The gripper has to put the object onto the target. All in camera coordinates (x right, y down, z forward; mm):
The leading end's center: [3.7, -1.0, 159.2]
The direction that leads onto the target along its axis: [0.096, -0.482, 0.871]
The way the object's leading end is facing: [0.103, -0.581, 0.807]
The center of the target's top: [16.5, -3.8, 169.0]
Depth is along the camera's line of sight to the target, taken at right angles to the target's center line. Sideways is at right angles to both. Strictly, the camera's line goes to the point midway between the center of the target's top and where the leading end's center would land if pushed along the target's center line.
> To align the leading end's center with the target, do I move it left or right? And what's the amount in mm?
Right, 11.8 mm
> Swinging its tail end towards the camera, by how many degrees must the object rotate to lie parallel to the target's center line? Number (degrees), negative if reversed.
7
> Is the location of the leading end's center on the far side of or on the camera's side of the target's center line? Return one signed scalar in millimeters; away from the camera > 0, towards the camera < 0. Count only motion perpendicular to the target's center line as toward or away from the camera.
-1.7
